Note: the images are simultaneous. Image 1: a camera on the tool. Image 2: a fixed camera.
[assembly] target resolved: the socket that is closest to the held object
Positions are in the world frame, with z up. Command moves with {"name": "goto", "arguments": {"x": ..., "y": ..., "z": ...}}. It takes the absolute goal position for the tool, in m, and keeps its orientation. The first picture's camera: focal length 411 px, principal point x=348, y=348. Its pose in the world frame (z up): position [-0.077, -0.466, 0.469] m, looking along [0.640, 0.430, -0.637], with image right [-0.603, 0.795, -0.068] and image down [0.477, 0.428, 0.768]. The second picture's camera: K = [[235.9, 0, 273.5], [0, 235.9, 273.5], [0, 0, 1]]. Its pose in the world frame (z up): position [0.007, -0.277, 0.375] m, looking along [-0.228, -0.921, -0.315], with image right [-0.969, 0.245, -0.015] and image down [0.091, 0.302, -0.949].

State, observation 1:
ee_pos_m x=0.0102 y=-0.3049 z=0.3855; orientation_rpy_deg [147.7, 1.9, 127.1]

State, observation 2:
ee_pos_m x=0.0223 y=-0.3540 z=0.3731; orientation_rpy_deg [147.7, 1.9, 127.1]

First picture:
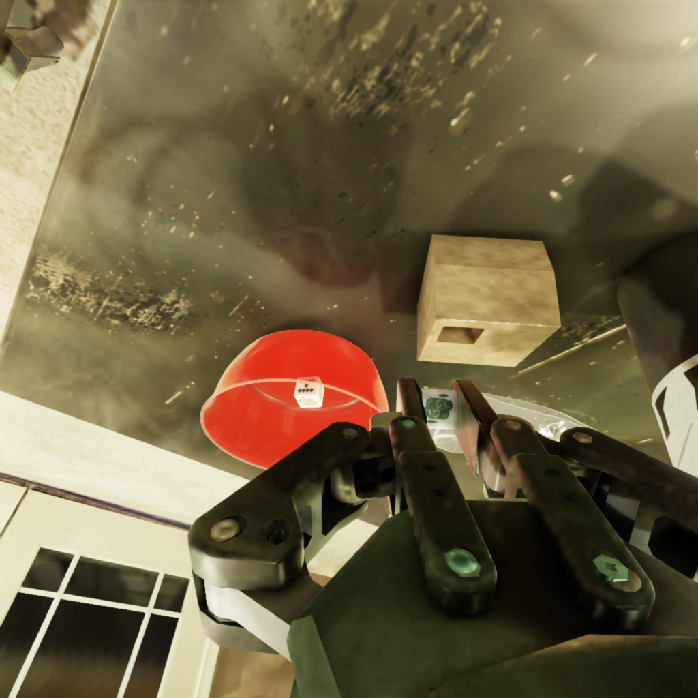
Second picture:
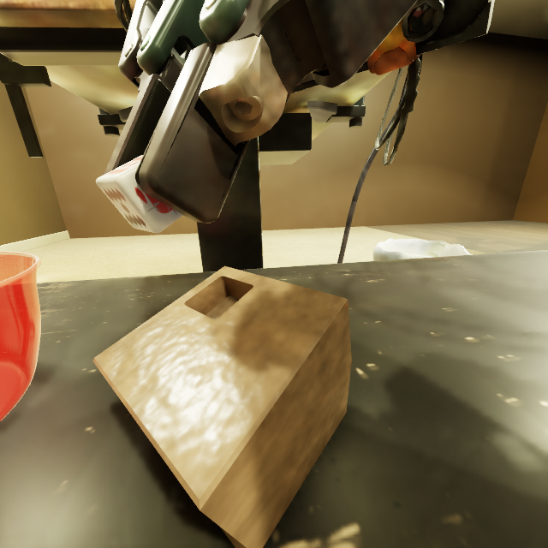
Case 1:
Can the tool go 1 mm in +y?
{"name": "goto", "arguments": {"x": 0.0223, "y": -0.3530, "z": 0.3731}}
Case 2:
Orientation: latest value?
[147.7, 1.9, 127.1]
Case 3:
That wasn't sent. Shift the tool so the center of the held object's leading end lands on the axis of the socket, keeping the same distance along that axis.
{"name": "goto", "arguments": {"x": 0.0158, "y": -0.3445, "z": 0.3730}}
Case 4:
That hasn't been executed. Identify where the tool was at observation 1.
x=0.0102 y=-0.3049 z=0.3855
